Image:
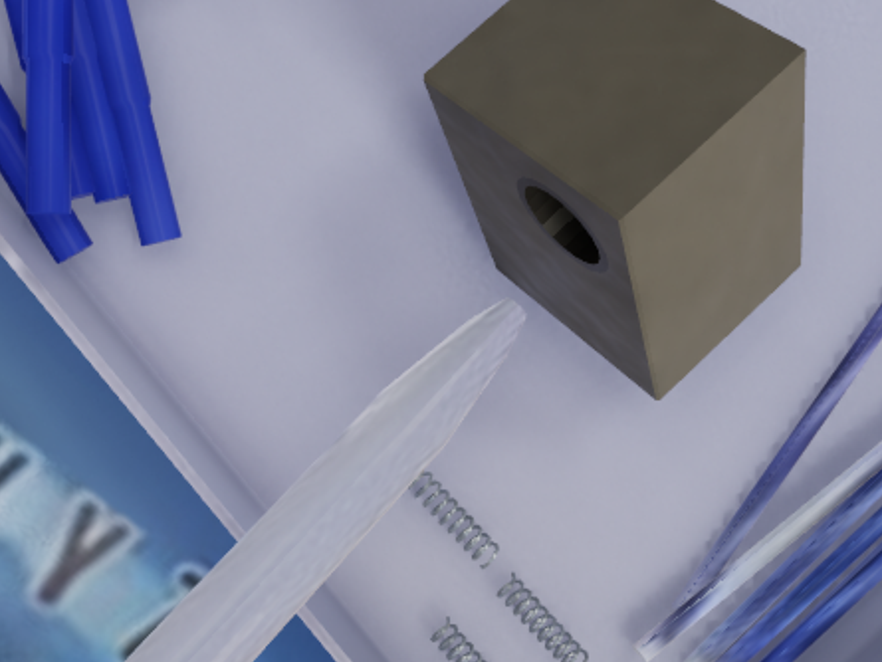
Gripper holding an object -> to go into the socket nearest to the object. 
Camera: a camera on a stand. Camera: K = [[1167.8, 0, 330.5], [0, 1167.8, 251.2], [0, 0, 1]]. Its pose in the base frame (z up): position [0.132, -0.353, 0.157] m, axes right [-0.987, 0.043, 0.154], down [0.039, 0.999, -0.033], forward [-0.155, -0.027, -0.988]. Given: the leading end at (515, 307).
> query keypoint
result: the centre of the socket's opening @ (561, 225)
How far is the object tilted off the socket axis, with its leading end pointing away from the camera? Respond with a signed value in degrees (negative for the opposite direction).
4.7
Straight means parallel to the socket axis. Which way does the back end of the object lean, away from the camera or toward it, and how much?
Toward the camera, 4.7 degrees.
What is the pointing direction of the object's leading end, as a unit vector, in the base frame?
[-0.74, -0.67, -0.10]
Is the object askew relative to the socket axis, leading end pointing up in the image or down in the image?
up
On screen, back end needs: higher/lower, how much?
Higher, 4.4°
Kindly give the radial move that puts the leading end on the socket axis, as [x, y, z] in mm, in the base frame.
[1.7, -2.1, -4.0]
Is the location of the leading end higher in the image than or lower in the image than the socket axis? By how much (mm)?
lower, 3.5 mm
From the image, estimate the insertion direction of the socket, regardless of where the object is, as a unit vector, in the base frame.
[-0.78, -0.63, 0.00]
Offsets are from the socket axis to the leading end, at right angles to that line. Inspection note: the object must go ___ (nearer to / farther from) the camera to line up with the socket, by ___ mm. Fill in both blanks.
Farther from, 3.4 mm
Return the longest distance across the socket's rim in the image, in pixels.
103 px
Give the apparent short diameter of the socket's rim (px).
31 px
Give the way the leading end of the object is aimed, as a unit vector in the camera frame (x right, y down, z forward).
[0.69, -0.69, 0.23]
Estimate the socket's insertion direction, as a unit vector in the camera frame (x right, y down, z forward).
[0.74, -0.66, 0.14]
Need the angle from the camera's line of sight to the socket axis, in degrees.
72.9°
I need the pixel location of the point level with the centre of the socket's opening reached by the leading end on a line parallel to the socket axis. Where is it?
(588, 241)
